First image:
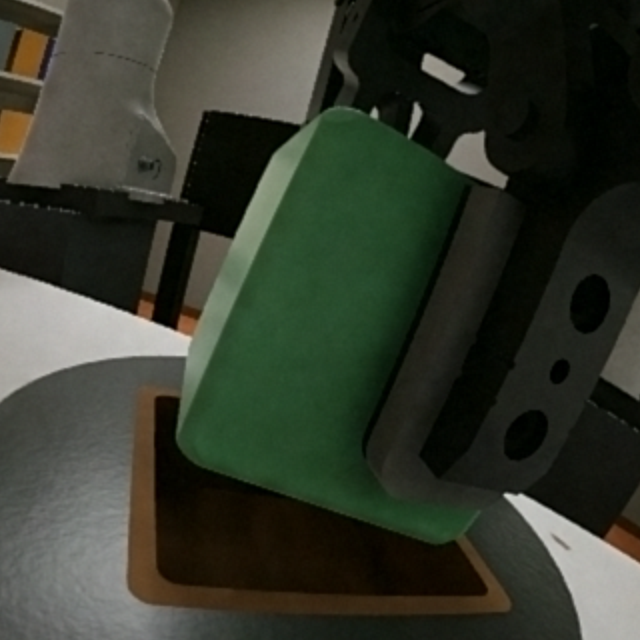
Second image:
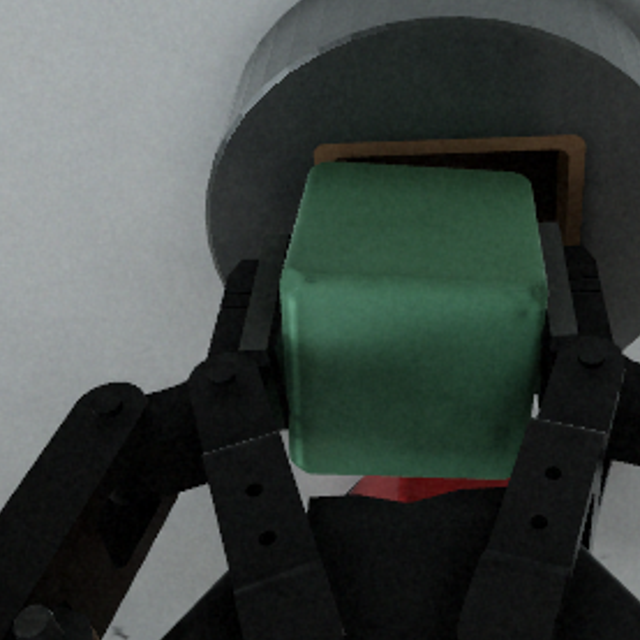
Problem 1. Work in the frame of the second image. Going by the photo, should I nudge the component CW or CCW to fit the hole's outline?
Nudge it 6° CCW.

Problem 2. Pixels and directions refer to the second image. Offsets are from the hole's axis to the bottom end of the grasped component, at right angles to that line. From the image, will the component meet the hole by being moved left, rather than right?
No

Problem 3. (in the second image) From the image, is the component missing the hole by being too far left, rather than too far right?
Yes

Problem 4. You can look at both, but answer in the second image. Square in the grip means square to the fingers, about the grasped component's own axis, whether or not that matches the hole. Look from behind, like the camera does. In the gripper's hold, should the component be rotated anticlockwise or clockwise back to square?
It should be rotated anticlockwise by 6 degrees.

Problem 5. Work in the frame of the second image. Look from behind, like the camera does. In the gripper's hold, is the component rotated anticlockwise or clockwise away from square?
It's rotated clockwise by 6 degrees.

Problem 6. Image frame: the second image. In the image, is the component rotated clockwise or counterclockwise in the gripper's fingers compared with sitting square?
clockwise

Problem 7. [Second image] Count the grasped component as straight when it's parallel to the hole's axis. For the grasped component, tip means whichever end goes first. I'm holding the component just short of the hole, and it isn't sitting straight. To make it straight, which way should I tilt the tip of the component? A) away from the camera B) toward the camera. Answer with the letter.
B

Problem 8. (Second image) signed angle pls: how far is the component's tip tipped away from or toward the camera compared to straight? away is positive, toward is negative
+8°
